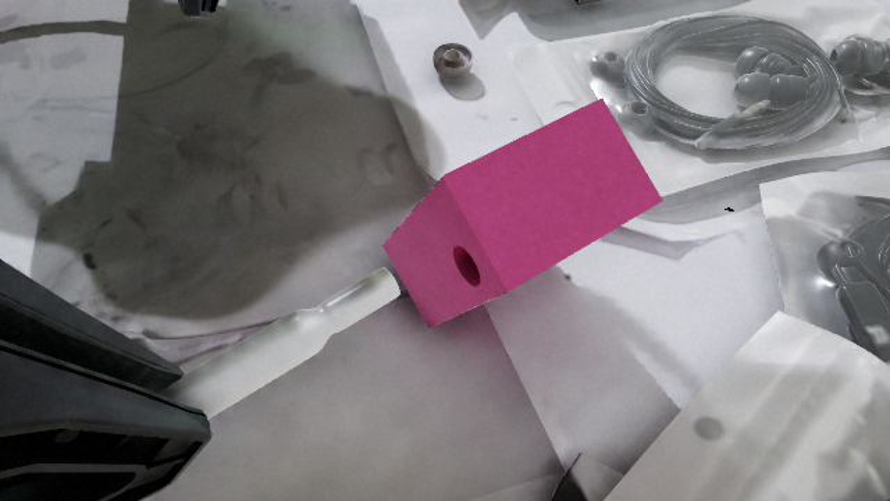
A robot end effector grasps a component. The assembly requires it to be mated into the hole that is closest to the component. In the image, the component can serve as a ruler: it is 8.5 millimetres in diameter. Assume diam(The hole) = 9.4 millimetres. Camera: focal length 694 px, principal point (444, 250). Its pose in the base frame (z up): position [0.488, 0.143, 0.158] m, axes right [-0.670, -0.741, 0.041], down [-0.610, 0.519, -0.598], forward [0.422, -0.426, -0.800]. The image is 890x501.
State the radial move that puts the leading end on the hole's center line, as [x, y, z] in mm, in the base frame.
[0.2, 0.0, -9.4]

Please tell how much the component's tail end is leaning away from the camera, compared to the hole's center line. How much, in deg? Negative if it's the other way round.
3

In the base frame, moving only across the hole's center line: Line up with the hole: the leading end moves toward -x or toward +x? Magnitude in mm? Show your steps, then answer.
Move toward the bottom of the picture ≈ 4.4 mm, along [-0.87, 0.11, -0.49]
Move further from the camera ≈ 8.2 mm, along [0.49, -0.06, -0.87]
x: 4.4 × -0.87 + 8.2 × 0.49 = 0.2 mm
=> +x, 0.2 mm

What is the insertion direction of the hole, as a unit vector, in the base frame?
[-0.12, -0.99, 0.00]

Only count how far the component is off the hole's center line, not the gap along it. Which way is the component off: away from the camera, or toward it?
toward

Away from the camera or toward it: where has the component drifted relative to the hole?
Toward it

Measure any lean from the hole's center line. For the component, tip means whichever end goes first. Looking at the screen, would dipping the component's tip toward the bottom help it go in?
Yes

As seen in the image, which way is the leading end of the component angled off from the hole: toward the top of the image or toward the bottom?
top

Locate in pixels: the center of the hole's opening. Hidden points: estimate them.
(466, 266)

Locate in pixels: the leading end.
(392, 280)

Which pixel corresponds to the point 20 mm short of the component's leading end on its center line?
(296, 337)

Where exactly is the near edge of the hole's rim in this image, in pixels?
(474, 262)

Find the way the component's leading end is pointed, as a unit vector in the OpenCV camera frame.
[0.81, -0.48, 0.33]

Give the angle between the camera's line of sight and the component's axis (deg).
76 degrees

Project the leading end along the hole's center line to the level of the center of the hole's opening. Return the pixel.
(470, 238)
